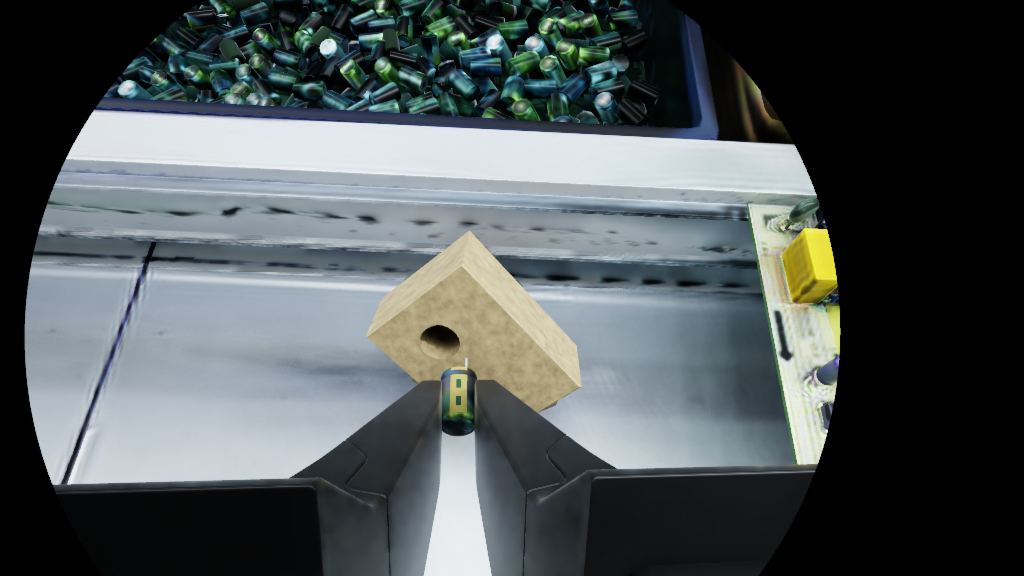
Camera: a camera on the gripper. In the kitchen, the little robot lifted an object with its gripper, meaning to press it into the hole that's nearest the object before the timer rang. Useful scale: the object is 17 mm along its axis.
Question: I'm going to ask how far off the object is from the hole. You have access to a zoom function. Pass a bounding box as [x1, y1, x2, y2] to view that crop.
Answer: [390, 270, 540, 420]
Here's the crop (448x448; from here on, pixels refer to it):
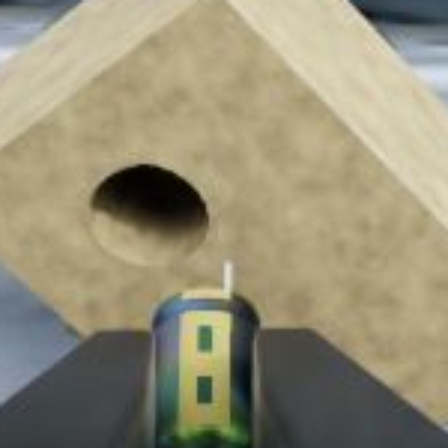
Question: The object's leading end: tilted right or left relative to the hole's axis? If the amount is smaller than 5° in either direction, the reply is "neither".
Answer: Left
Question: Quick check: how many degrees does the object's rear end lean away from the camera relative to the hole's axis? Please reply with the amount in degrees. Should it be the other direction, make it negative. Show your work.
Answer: If it were straight, the object would be seen about 38° from end-on
It's seen about 49° from end-on
Its rear end leans 49 - 38 = 11° away from the camera, so its leading end points toward the camera
Answer: 11
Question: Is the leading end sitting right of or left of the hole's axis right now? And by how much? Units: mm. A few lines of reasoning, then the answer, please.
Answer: Leading end at (206, 278), hole at (148, 216)
Gap along the axis ≈ 7.9 mm
Pushed straight in, it lands at (216, 219)
Its miss has a component of 68.3 px right
Scale that way ≈ 12.25 px/mm
Offset = 68.3 / 12.25 = 5.6 mm
Answer: Right, 5.6 mm
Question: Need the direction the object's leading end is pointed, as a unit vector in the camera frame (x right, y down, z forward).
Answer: [-0.06, -0.66, 0.75]
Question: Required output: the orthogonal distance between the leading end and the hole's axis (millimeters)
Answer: 5.7 mm
